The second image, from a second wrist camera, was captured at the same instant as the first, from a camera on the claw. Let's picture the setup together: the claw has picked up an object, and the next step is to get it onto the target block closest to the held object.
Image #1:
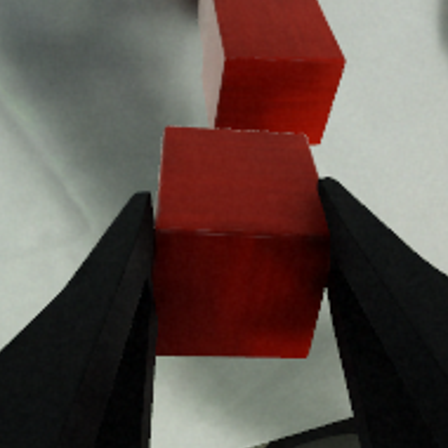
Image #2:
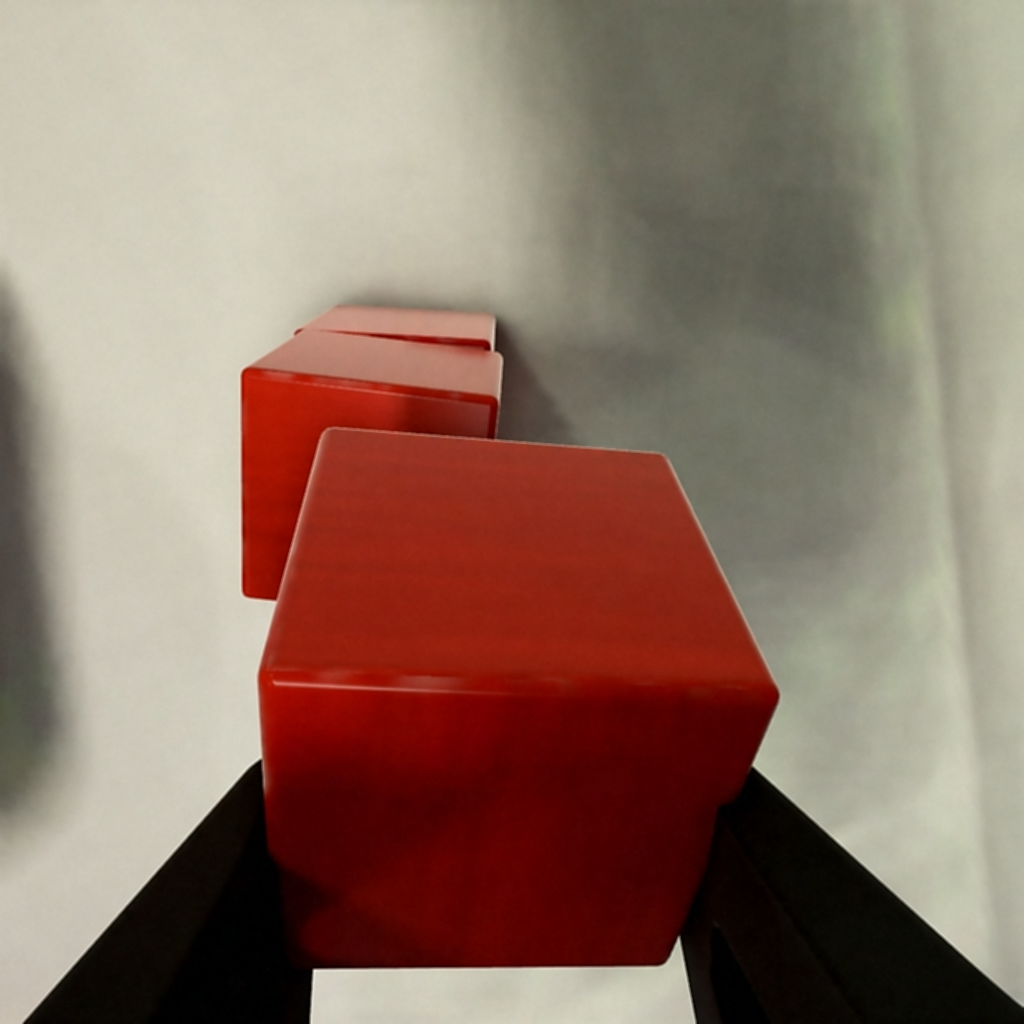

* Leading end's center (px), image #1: x=228, y=185
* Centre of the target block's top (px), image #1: x=277, y=106
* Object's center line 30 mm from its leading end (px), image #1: x=237, y=295
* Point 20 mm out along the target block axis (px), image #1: x=294, y=165
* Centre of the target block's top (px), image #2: x=363, y=504
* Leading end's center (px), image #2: x=481, y=574
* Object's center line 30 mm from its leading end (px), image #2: x=500, y=839
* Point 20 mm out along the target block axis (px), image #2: x=330, y=573
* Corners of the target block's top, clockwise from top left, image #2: x=237, y=366, x=501, y=397, x=474, y=626, x=238, y=601
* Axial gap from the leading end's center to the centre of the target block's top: 22.8 mm
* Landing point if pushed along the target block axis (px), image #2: x=488, y=495
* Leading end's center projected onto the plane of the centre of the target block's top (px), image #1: x=216, y=114
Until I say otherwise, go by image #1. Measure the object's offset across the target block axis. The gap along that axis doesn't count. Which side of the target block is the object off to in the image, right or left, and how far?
Left, 15.9 mm
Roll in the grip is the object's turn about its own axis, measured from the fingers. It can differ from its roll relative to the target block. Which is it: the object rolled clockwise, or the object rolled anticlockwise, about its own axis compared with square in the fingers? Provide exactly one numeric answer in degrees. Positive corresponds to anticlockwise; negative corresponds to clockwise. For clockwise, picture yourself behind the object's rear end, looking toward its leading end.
-9
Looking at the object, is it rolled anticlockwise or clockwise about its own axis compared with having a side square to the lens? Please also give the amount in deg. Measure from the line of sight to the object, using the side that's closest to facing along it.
Clockwise, 10°
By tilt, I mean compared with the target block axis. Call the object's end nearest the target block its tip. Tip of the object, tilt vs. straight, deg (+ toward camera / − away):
-12°
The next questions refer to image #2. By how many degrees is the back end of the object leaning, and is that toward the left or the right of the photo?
8°, toward the right.
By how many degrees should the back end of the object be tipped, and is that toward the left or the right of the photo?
8°, toward the left.
